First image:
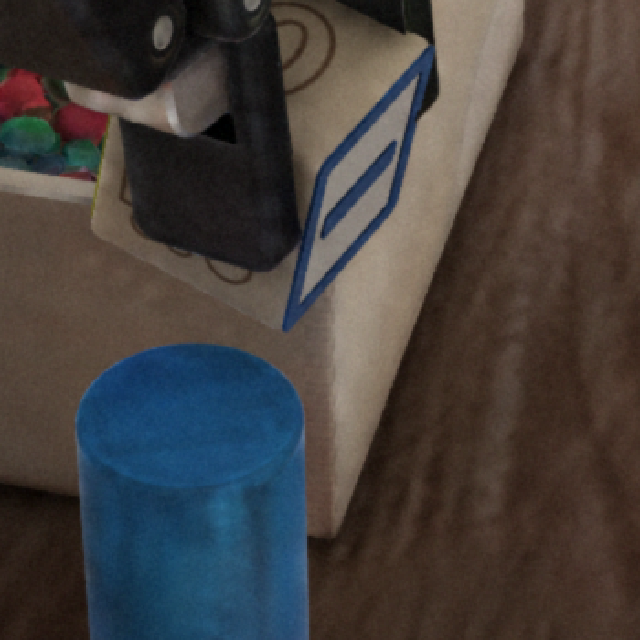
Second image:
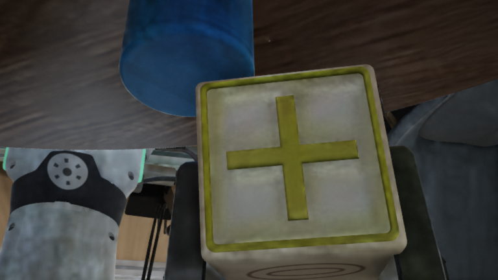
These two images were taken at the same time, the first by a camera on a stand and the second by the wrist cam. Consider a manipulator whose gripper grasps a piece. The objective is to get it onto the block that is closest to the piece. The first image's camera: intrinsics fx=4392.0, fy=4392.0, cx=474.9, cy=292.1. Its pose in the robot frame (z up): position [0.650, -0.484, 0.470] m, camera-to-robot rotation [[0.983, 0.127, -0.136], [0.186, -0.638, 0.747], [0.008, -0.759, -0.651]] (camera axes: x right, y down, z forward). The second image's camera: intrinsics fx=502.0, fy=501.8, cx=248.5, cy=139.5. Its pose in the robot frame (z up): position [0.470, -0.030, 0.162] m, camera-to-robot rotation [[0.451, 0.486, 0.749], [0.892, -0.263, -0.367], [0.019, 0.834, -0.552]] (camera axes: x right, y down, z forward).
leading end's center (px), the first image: (241, 220)
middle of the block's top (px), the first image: (189, 414)
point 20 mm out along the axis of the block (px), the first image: (184, 296)
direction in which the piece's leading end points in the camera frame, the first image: [-0.14, 0.69, 0.71]
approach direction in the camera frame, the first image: [-0.01, 0.76, 0.65]
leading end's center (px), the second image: (287, 111)
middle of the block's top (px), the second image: (187, 79)
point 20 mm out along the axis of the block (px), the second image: (182, 157)
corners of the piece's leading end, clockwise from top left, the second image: (192, 76), (374, 58), (360, 138), (225, 149)
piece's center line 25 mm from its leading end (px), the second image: (297, 242)
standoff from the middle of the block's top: 15.1 mm
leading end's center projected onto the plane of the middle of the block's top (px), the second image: (283, 52)
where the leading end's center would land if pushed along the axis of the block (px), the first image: (244, 308)

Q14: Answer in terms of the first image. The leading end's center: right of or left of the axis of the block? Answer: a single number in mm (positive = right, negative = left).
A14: 7.7

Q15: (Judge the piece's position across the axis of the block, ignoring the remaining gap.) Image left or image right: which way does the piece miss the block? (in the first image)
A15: Image right

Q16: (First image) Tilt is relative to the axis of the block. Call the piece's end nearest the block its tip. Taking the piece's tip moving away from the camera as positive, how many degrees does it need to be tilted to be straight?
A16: -5°

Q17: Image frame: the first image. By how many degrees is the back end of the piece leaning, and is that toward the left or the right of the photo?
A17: 7°, toward the right.

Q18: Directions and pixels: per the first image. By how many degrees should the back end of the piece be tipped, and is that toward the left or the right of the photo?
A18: 7°, toward the left.

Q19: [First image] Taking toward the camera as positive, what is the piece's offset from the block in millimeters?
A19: -20.5 mm

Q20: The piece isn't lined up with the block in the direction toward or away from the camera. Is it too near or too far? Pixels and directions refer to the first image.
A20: Too far

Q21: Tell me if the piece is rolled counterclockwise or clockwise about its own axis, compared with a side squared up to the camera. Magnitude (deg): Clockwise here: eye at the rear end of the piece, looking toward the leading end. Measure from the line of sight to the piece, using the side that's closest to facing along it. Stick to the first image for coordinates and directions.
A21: clockwise, 26 degrees
